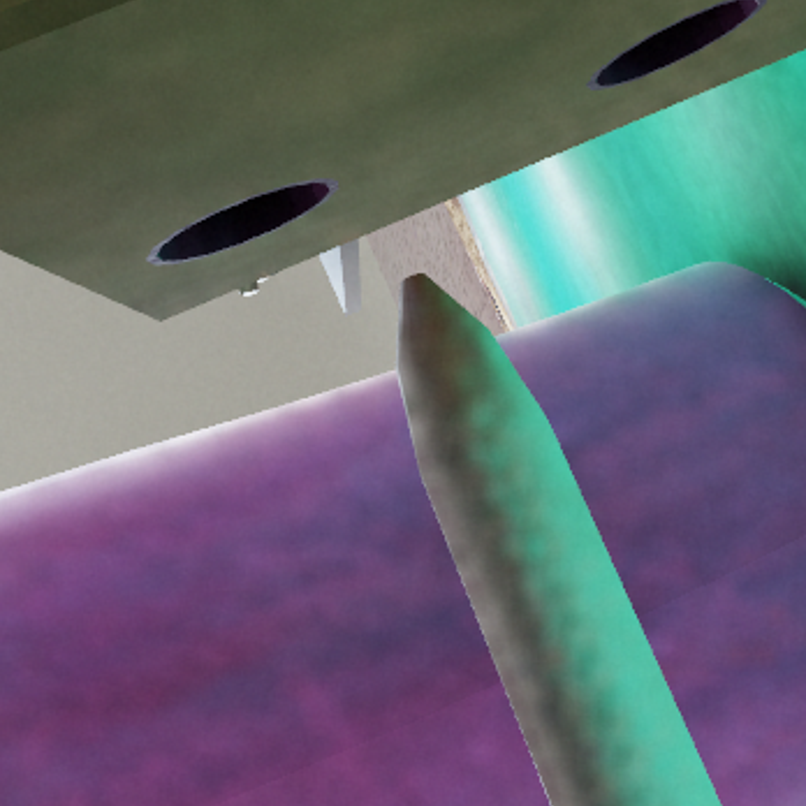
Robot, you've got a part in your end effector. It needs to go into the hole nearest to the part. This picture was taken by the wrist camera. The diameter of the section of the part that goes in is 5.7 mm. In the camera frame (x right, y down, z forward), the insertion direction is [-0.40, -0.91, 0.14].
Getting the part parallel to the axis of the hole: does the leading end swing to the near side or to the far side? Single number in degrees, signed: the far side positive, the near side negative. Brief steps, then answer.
If it were straight, the part would be seen about 84° from end-on
It's seen about 71° from end-on
Its back end leans 84 - 71 = 13° to the near side, so its leading end points to the far side
Answer: -13

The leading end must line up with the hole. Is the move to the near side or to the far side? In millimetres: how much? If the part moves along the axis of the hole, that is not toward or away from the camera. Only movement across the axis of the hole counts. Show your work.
Leading end at (412, 279), hole at (245, 222)
Gap along the axis ≈ 5.9 mm
Pushed straight in, it lands at (360, 159)
Its miss has a component of 13.5 px to the near side
Scale that way ≈ 4.59 px/mm
Offset = 13.5 / 4.59 = 2.9 mm
Answer: far side, 2.9 mm

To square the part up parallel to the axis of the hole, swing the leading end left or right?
left

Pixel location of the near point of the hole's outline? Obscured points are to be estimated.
(231, 206)

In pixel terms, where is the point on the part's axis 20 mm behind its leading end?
(609, 747)

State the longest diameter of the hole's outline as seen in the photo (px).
185 px

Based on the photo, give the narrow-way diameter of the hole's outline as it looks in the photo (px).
37 px

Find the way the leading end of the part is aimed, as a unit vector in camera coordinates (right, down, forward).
[-0.37, -0.86, 0.36]

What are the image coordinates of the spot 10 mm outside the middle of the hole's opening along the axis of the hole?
(327, 421)

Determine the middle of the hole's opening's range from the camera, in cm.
5.3 cm

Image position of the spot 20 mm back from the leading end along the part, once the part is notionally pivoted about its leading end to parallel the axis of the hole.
(605, 720)
